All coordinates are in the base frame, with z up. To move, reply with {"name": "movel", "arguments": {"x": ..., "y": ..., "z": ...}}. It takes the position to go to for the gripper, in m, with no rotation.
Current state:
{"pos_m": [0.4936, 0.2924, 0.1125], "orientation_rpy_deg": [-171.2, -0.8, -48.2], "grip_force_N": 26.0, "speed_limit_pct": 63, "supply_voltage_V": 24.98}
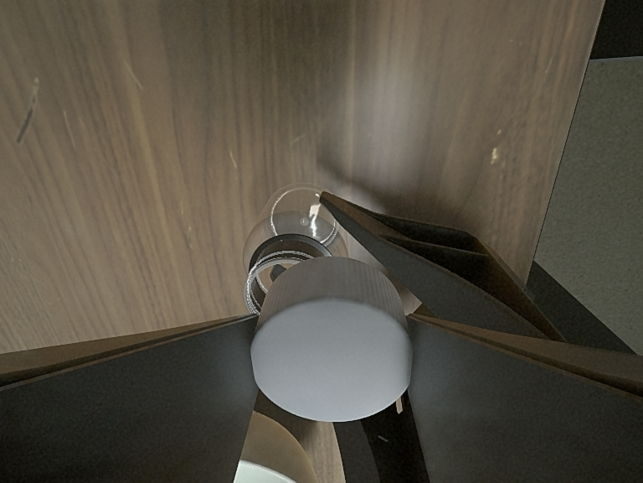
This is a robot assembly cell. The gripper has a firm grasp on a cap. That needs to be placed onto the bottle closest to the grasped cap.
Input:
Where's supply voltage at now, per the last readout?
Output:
24.98 V

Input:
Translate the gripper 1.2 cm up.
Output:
{"name": "movel", "arguments": {"x": 0.4936, "y": 0.2924, "z": 0.1245}}
